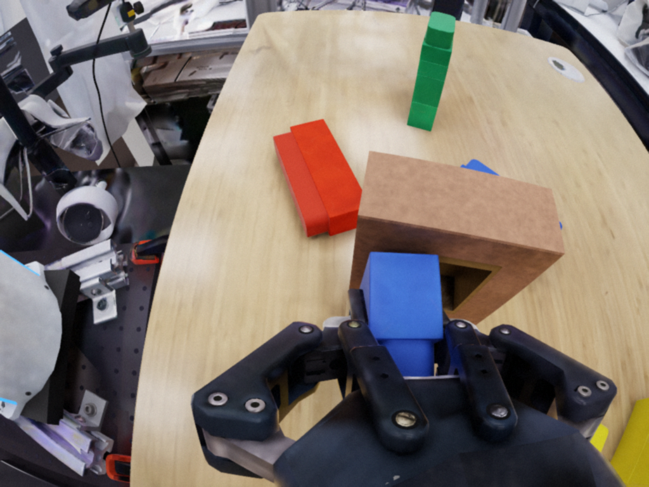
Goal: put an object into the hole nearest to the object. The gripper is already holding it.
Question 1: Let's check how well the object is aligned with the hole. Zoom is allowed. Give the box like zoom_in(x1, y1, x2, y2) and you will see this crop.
zoom_in(220, 80, 580, 440)
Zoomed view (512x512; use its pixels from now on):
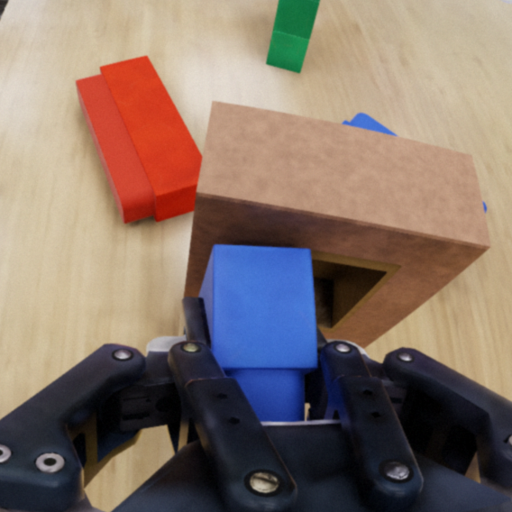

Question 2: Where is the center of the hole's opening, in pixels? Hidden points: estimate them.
[320, 298]

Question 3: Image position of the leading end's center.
[245, 280]

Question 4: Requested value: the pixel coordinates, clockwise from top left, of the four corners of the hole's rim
[303, 257], [388, 271], [331, 328], [266, 318]

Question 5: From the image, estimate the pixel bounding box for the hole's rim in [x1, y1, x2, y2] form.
[266, 257, 388, 328]

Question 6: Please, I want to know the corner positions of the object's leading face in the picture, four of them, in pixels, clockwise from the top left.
[213, 243], [311, 248], [267, 306], [196, 303]

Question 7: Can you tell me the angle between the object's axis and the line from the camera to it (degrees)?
70 deg

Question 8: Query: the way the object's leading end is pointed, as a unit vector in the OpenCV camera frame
[0.06, -0.90, 0.43]

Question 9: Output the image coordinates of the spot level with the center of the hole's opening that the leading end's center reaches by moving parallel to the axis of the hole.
[246, 269]

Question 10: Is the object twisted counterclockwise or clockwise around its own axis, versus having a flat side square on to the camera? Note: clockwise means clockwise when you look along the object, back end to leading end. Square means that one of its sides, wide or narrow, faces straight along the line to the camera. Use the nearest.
Clockwise

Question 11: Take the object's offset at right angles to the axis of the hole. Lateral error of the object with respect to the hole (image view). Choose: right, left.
Left

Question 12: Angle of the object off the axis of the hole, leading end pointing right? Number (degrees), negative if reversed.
-7

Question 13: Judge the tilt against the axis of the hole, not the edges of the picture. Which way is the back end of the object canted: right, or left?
It's canted right.

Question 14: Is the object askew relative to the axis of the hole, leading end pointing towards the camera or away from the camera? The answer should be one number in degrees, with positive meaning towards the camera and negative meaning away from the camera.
6

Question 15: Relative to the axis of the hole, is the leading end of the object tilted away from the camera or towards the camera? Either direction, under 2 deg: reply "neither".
Towards

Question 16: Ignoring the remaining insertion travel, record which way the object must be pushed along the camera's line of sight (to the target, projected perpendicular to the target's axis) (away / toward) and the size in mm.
Away, 22 mm
